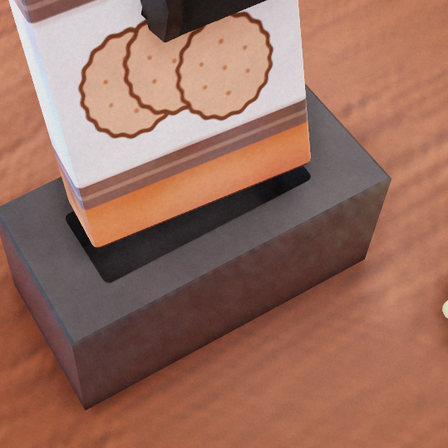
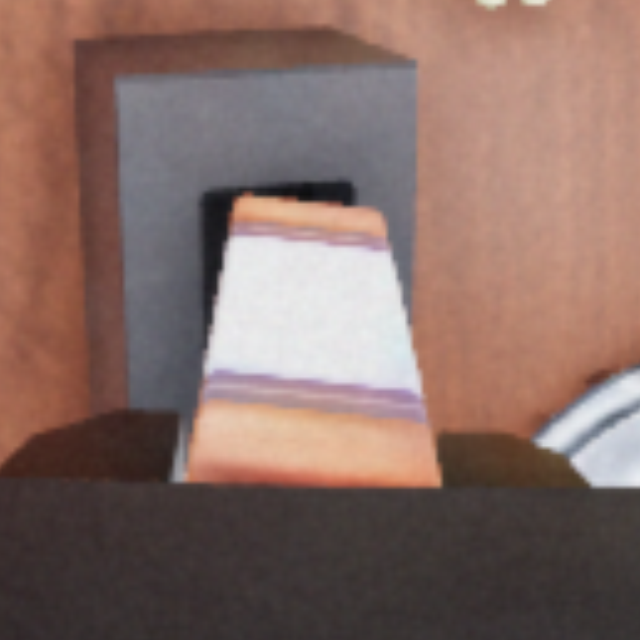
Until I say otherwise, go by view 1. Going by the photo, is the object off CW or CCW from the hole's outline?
It's off 6.7° CW.
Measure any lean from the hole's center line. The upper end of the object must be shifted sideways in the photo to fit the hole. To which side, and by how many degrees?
Right, 9.0°
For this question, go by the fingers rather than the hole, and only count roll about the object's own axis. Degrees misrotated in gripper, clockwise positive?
+6.0°
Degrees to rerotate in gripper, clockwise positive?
-6.0°
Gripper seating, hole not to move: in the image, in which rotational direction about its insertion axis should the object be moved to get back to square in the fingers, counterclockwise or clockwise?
Counterclockwise
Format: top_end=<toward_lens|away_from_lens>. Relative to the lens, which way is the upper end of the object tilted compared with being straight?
top_end=away_from_lens
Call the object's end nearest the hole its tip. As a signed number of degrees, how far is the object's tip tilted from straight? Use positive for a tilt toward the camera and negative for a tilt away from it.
+14.2°
